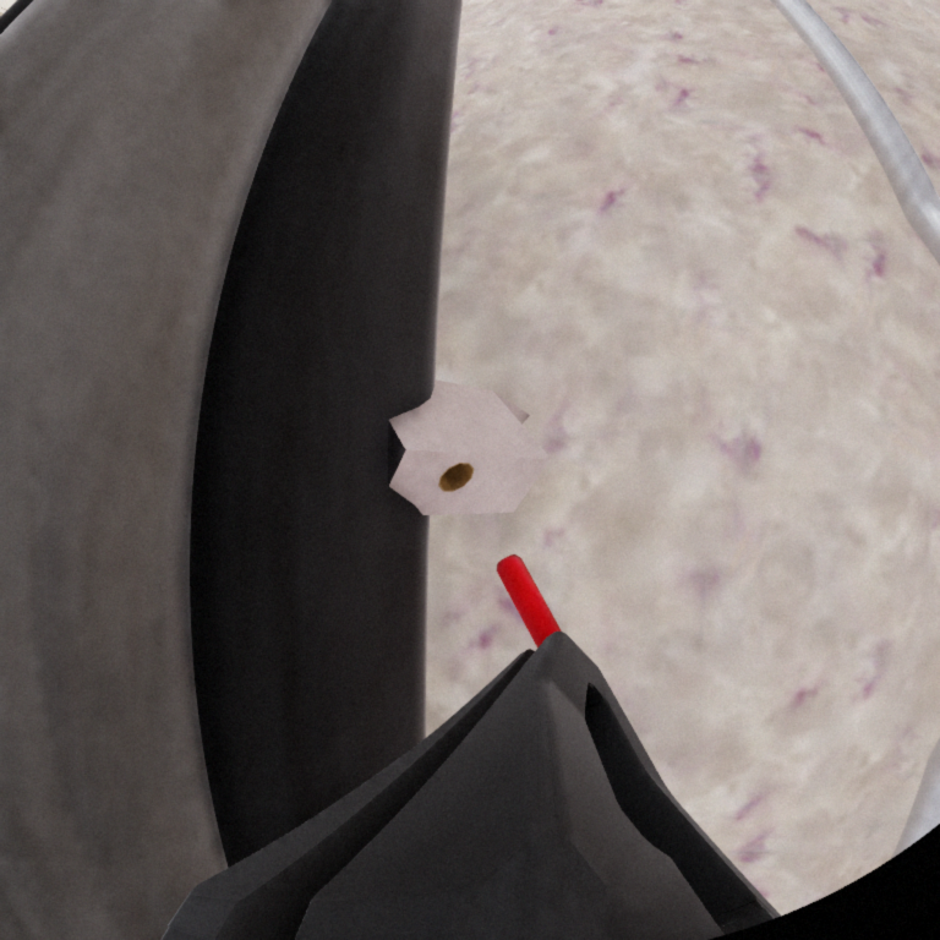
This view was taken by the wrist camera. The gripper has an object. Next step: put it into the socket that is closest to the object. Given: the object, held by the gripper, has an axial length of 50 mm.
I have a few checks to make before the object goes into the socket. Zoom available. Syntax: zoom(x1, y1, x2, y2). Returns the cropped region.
zoom(370, 390, 660, 680)
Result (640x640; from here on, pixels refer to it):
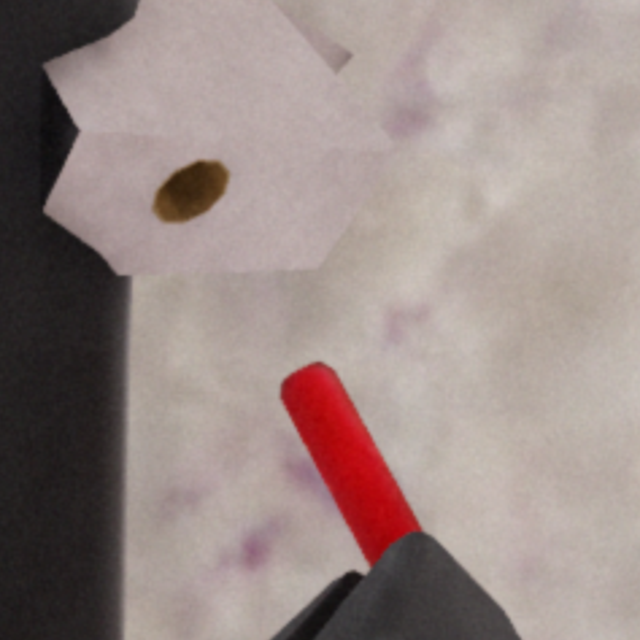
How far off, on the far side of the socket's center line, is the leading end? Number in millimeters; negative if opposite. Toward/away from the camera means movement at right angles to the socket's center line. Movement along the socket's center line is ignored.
2.9
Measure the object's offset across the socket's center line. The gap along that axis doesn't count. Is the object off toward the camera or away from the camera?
away from the camera
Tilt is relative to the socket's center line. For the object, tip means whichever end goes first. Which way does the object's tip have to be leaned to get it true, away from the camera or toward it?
Away
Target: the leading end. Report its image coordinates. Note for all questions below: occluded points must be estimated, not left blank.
(299, 369)
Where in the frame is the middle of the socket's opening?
(191, 192)
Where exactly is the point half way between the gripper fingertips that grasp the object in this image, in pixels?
(418, 596)
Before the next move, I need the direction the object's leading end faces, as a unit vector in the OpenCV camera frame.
[-0.44, -0.80, 0.41]
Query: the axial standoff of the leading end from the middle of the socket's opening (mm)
23.7 mm
